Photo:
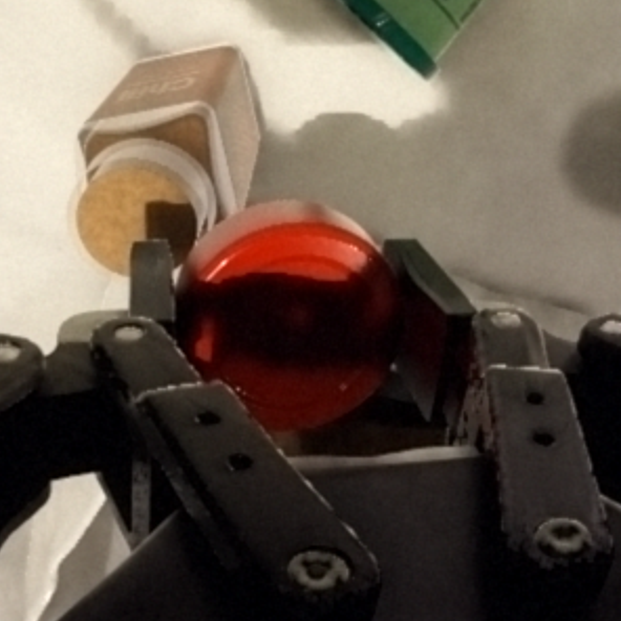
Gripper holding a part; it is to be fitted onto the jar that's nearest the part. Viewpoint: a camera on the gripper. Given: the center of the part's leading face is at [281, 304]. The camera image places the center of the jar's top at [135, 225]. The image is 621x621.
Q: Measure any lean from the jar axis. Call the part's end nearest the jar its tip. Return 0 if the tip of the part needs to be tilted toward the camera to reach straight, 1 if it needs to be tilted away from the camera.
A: 0
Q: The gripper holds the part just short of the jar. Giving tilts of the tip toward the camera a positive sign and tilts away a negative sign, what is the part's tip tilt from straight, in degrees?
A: -11.7°
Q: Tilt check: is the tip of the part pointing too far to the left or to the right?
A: left
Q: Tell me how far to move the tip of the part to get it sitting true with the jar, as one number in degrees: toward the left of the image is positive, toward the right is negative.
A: -10.7°
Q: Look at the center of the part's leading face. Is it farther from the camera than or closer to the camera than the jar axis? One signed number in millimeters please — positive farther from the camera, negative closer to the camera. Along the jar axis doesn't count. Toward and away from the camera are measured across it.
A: -18
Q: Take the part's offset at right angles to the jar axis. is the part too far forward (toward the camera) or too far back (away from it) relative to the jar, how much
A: too far forward, 18 mm
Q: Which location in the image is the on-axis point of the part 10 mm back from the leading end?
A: [290, 324]
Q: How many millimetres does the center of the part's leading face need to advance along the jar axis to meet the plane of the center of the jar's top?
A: 45 mm
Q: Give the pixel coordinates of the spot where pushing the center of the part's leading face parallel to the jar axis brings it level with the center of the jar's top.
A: [292, 210]
